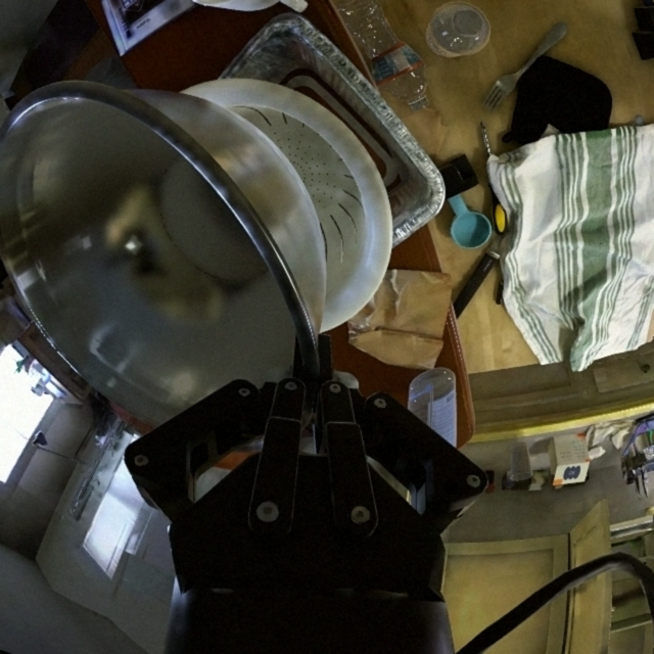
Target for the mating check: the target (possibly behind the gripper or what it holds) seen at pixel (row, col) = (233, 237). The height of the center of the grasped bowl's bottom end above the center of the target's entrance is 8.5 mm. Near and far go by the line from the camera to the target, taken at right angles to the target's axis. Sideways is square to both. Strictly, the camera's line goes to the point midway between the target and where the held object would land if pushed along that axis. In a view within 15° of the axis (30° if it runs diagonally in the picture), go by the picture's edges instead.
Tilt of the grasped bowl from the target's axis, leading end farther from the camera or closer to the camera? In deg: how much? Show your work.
If it were straight, the grasped bowl would be seen about 41° from end-on
It's seen about 40° from end-on
Its rear end leans 41 - 40 = 1° closer to the camera, so its leading end points farther from the camera
=> Farther, 1°
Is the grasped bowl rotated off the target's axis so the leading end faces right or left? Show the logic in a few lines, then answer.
Leading end at (217, 217)
50 mm back along its center line: (183, 245)
If it were straight, that would be at (186, 248)
The difference has a component of 4.6 px left
At about 1.32 px/mm, that's 4.6 / 1.32 = 3.5 mm
Its rear end leans asin(3.5 / 50) = 4° that way, so its leading end points right
=> Right
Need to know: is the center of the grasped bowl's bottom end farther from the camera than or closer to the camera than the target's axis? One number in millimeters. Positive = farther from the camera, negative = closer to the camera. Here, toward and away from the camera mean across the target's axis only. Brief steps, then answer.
Leading end at (217, 217), target at (237, 233)
Gap along the axis ≈ 8.5 mm
Pushed straight in, it lands at (222, 212)
Its miss has a component of 5.5 px closer to the camera
Scale that way ≈ 0.89 px/mm
Offset = 5.5 / 0.89 = 6.2 mm
=> -6.2
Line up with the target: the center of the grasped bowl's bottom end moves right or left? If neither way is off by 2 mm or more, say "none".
Right
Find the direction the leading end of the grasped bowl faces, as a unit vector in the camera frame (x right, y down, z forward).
[0.26, -0.65, 0.72]
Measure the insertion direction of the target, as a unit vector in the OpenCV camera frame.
[0.22, -0.70, 0.68]
